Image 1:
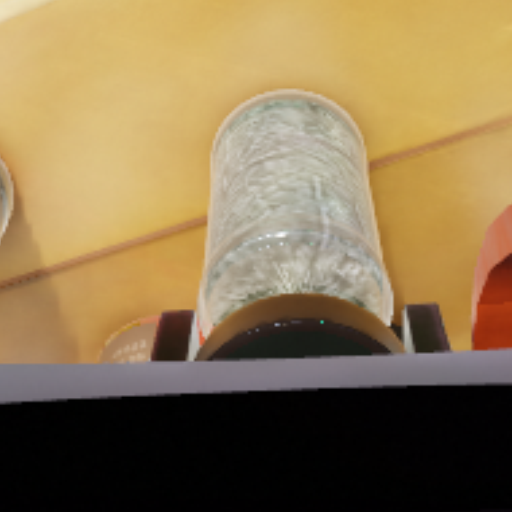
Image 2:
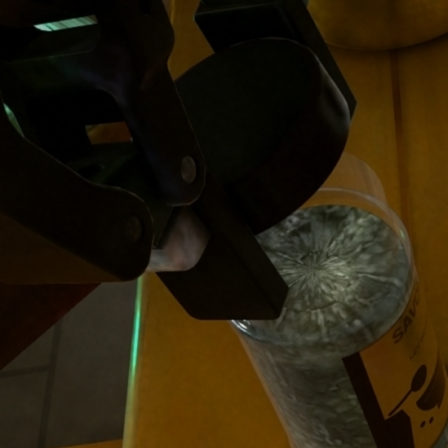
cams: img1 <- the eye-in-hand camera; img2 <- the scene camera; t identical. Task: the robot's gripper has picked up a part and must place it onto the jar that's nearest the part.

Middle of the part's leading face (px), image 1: (301, 396)
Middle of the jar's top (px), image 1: (295, 316)
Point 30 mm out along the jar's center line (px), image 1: (300, 409)
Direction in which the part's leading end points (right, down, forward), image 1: [0.01, -0.34, 0.94]
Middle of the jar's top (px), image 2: (309, 259)
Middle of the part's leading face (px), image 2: (251, 159)
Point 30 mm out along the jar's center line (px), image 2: (273, 167)
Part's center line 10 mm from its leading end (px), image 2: (226, 126)
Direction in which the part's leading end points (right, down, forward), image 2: [0.48, 0.60, 0.63]
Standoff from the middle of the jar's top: 31.3 mm
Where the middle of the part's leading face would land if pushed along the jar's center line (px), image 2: (290, 255)
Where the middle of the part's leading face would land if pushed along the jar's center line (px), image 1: (296, 299)

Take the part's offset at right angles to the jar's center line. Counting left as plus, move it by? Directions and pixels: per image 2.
-3.6 mm

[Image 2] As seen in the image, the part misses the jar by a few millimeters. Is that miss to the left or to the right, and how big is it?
To the left, 3.6 mm

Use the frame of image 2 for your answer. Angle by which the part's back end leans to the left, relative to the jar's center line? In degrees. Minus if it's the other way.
+12

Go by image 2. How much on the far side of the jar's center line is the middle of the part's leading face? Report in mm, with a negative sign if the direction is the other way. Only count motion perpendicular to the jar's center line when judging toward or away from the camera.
+3.0

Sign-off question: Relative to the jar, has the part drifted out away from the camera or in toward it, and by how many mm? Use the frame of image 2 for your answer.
Out away from the camera, 3.0 mm

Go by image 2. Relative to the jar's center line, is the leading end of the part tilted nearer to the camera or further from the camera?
Nearer

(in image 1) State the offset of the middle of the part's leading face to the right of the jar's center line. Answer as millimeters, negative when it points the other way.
+0.5
